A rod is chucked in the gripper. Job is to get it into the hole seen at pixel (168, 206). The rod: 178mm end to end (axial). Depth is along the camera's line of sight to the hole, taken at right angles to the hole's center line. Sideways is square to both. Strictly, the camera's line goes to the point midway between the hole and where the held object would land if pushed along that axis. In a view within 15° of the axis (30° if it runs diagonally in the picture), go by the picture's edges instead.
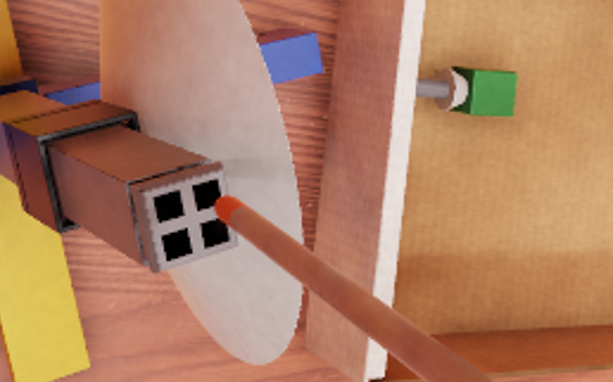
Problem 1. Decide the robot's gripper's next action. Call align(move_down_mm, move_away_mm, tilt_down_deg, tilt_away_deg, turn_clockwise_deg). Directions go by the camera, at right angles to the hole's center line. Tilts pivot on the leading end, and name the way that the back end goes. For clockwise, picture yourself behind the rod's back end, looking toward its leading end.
align(5.8, -3.0, -3, 1, 0)
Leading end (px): [221, 203]
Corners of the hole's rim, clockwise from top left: [152, 197], [179, 189], [185, 215], [158, 223]
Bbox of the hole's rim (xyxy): [152, 189, 185, 223]
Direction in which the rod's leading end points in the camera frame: [-0.51, -0.13, 0.85]
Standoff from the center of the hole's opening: 17.0 mm
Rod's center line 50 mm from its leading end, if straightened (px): [320, 254]
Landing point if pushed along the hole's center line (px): [194, 189]
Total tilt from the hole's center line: 4°
